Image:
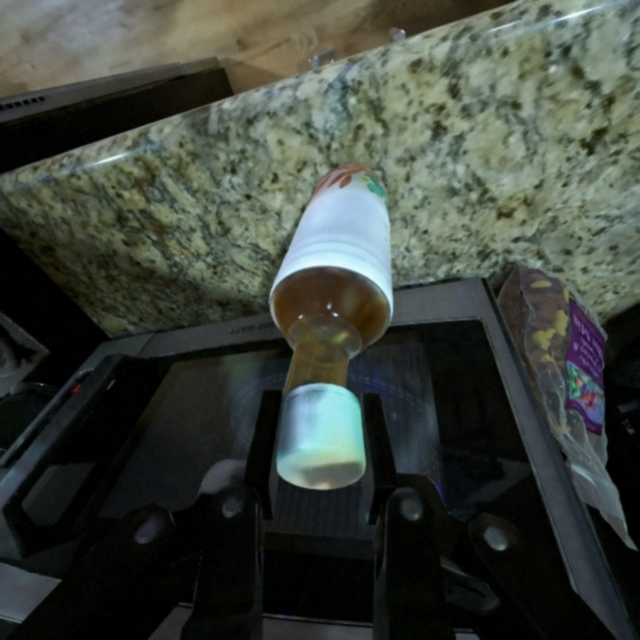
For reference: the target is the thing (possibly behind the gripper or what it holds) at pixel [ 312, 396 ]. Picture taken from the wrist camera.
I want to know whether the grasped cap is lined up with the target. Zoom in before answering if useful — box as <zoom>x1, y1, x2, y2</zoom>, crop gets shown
<zoom>230, 360, 390, 520</zoom>
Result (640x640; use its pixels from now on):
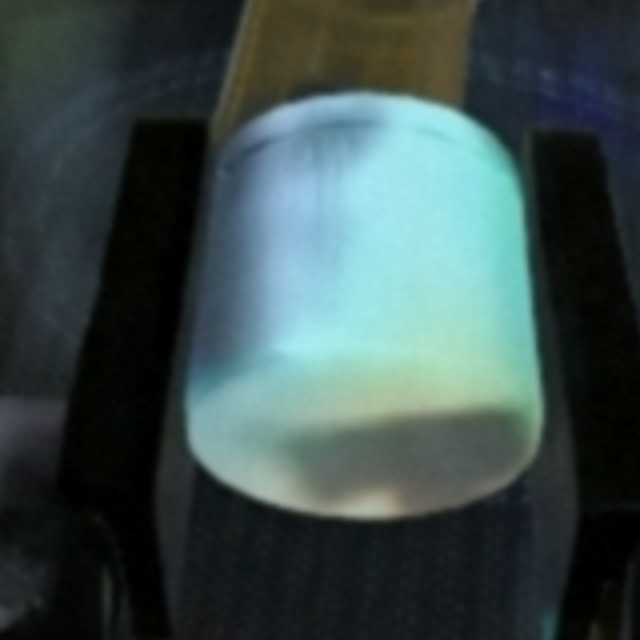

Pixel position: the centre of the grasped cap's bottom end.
(365, 192)

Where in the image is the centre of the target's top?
(331, 147)

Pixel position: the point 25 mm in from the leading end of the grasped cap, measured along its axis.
(360, 454)

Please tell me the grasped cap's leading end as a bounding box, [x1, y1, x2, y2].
[210, 91, 520, 279]

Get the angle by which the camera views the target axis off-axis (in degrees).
57.7°

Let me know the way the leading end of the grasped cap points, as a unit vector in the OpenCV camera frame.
[0.02, -0.64, 0.77]

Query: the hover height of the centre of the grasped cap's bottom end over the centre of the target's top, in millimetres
4.9 mm

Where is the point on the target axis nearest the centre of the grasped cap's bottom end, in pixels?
(323, 191)

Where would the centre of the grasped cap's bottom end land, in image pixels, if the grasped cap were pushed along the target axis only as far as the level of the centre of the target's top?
(372, 149)

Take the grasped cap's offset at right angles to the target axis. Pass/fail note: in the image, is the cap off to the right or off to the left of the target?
Off to the right

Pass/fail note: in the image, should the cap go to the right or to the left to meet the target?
To the left

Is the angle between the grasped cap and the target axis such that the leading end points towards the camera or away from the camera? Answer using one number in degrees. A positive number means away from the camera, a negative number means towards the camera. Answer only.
+4.6

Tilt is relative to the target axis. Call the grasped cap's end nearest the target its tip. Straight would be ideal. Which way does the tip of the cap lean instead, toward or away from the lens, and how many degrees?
Away from the lens, 4.6°

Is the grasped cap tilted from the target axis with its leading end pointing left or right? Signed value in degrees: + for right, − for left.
-6.5

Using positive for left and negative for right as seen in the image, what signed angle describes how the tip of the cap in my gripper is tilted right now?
6.5°

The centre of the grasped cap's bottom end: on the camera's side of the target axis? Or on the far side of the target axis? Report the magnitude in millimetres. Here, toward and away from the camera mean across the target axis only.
camera's side, 1.0 mm
